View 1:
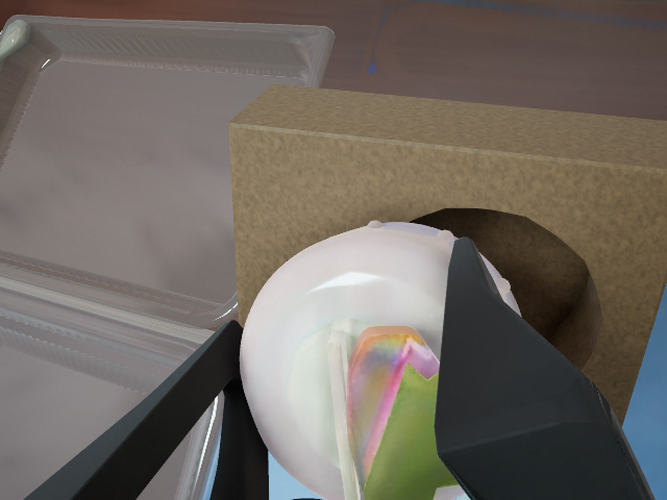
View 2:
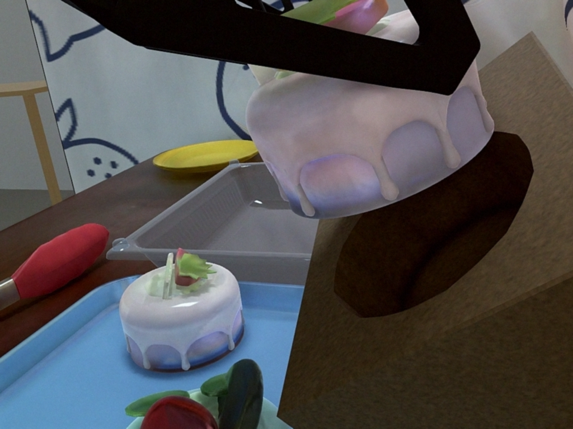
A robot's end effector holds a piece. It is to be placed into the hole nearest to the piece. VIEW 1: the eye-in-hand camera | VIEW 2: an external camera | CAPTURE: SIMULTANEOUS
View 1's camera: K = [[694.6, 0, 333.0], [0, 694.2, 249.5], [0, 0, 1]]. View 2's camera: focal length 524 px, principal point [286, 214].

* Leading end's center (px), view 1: [400, 343]
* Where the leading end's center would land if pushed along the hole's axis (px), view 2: [413, 189]

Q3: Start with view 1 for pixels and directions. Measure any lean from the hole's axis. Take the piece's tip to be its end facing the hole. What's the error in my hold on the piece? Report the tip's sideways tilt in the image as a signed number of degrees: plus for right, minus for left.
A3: 8°

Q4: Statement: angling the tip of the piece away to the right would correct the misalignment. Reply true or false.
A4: false
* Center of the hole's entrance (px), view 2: [420, 218]

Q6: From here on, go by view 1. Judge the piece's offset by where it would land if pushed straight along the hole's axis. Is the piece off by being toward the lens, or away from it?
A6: Away from the lens, 3 mm.

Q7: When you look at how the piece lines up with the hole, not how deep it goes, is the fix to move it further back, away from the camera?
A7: No
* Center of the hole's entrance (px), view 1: [471, 318]
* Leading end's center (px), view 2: [384, 160]
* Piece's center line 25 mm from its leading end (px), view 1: [375, 372]
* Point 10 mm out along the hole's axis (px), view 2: [398, 196]
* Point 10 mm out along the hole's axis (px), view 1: [469, 338]
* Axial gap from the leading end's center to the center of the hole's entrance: 14 mm
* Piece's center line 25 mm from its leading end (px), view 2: [353, 87]

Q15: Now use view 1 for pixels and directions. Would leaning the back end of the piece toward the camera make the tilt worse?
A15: Yes

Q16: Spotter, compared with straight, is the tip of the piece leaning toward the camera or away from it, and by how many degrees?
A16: Away from the camera, 18°
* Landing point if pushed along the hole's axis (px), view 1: [407, 314]

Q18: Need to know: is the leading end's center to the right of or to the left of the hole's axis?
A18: Left

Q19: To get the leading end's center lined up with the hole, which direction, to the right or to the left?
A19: Right
